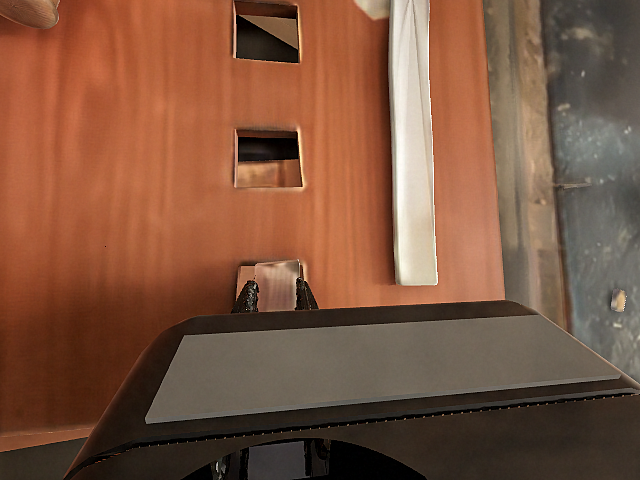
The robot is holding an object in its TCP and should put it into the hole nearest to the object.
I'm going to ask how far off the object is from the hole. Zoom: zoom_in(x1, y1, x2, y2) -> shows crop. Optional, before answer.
zoom_in(210, 220, 350, 360)
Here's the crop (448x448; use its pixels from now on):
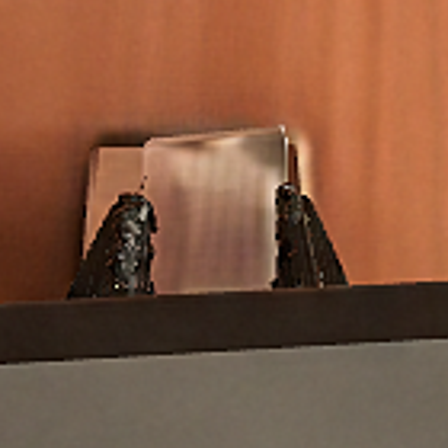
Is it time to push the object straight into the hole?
No. Tilt the object's back end 10° toward the top of the picture, pivoting on its leading end. Shift the object 3.3 mm left and 1.5 mm toward the bottom of the picture. Then push it straight in.
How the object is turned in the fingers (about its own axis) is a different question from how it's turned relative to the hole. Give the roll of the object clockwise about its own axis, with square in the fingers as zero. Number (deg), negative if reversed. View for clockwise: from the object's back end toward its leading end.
-1
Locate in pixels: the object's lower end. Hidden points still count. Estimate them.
[214, 233]
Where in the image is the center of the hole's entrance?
[193, 240]
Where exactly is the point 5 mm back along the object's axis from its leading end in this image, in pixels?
[213, 243]
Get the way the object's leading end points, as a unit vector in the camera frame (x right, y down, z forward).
[-0.13, -0.11, 0.99]
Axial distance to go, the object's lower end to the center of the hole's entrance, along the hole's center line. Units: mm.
Can't tell exactly from nearly end-on: roughly 0 to 6 mm. A side view would help.
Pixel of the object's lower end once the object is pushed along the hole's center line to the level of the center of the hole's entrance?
[214, 230]
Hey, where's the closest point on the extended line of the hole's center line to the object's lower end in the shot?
[192, 243]
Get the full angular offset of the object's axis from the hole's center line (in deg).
10°
